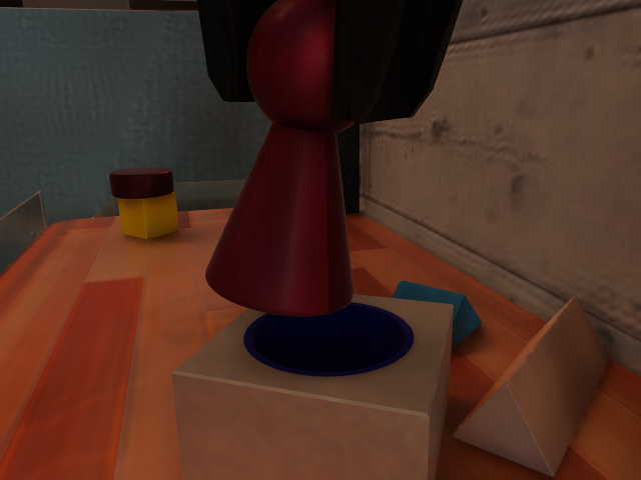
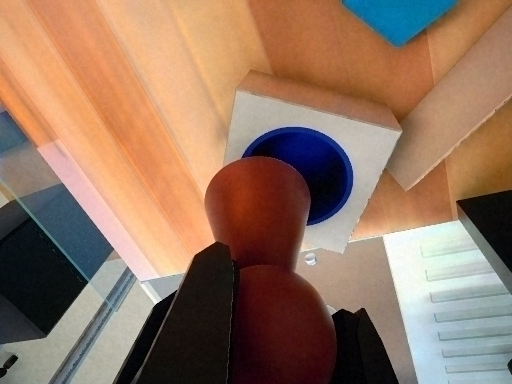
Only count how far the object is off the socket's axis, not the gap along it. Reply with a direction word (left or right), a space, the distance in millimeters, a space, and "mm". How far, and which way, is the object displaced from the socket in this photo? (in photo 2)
left 12.1 mm
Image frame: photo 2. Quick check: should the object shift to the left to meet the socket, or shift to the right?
It should shift to the right.
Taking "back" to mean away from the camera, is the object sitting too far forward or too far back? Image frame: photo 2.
too far back
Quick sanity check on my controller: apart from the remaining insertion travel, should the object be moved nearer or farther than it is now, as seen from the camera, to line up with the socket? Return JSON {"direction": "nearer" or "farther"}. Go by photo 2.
{"direction": "nearer"}
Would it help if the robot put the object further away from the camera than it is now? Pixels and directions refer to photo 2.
No
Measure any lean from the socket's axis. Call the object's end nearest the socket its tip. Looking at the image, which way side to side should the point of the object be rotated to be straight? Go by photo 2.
Right
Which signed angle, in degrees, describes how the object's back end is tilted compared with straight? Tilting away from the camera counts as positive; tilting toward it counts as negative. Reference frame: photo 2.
-2°
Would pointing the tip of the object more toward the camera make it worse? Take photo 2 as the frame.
No
